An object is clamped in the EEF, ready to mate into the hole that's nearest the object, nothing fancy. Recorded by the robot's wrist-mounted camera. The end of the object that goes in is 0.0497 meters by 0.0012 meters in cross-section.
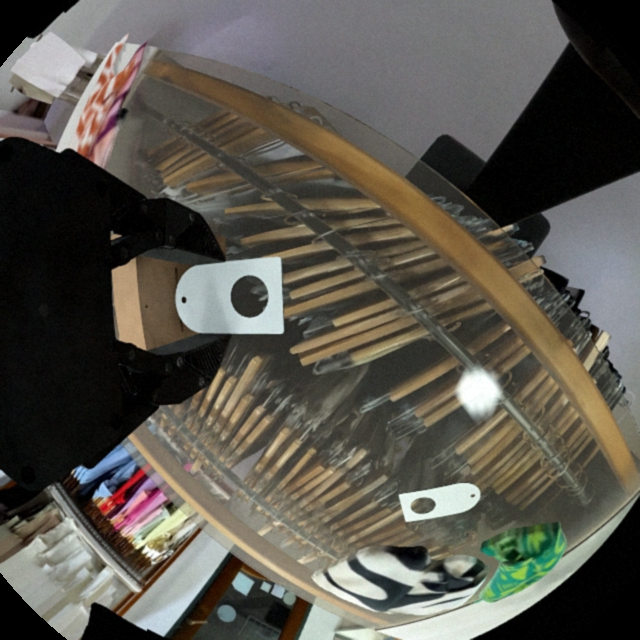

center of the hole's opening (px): (178, 300)
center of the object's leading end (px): (176, 300)
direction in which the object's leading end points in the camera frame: [-0.98, 0.01, 0.20]
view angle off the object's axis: 49°
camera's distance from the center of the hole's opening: 23.0 cm
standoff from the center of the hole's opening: 1 mm
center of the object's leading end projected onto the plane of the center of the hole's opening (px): (174, 300)
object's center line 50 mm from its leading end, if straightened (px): (226, 296)

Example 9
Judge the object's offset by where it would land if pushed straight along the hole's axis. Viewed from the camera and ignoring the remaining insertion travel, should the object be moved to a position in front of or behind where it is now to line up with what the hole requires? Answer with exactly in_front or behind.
behind

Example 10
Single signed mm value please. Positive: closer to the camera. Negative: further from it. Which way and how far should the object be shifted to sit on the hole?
-5

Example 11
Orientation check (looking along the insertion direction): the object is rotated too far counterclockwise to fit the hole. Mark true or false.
False

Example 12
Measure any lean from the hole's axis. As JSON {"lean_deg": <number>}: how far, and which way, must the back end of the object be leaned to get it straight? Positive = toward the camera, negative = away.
{"lean_deg": 5}

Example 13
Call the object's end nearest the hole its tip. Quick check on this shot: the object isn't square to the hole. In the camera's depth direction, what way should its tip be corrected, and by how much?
Away from the camera, 5°
